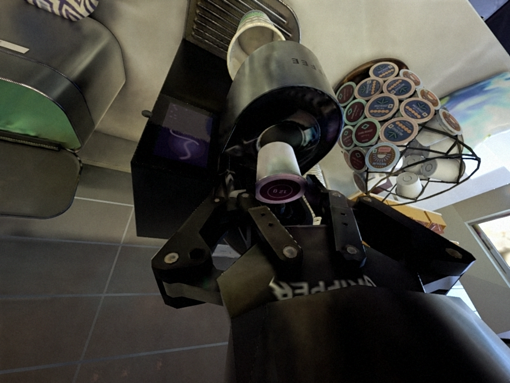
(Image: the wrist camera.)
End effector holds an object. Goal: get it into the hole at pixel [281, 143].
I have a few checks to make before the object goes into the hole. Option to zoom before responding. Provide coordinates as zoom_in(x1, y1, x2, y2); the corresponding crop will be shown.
zoom_in(220, 100, 340, 220)
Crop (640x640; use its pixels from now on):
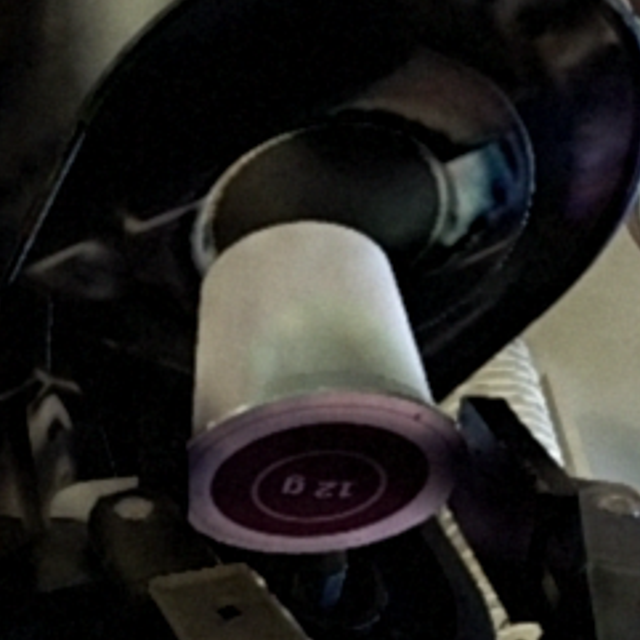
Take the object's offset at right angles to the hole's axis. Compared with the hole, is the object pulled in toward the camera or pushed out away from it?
Pulled in
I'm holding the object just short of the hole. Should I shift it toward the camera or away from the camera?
I should shift it away from the camera.
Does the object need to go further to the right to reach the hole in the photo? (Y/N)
Y
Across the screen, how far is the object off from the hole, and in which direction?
8.0 mm to the left
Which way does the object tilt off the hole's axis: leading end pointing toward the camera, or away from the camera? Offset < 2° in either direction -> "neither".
neither
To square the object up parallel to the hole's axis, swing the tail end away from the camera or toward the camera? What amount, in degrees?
0°
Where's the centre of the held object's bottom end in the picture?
[295, 291]
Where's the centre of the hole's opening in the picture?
[326, 233]
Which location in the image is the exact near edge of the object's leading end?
[282, 221]
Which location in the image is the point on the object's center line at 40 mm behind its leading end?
[316, 464]
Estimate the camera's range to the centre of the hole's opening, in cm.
21.5 cm
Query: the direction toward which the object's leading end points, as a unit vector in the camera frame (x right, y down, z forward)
[-0.03, -0.85, 0.52]
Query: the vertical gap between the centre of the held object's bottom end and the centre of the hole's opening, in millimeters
20.9 mm
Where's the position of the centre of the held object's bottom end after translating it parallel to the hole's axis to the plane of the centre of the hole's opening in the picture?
[284, 215]
